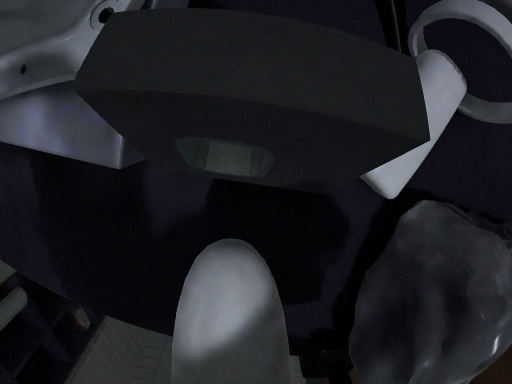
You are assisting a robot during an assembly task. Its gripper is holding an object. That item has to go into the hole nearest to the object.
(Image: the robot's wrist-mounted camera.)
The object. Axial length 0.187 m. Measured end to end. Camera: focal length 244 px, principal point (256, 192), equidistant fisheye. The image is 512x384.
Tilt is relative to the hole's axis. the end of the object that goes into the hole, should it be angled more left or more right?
right
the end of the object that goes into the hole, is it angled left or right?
left
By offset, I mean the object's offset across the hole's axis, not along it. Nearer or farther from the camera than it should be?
nearer
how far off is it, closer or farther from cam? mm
closer, 8.9 mm
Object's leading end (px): (230, 239)
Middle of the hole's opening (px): (224, 161)
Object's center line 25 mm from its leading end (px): (230, 312)
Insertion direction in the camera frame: [0.13, -0.98, 0.18]
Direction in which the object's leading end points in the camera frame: [0.01, -0.99, 0.16]
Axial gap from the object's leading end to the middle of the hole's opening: 28.3 mm
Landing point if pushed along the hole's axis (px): (243, 156)
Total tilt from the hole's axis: 7°
